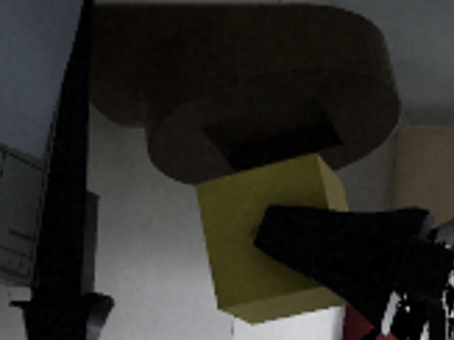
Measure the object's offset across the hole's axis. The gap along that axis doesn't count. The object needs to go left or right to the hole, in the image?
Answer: Right
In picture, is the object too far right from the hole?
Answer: No
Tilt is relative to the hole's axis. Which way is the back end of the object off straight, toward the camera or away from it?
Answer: Away from the camera, by 9°.
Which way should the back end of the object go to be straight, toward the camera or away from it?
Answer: Toward the camera, by 9°.
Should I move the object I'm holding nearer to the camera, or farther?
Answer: I should move it farther.
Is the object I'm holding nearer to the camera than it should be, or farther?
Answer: It's nearer than it should be.
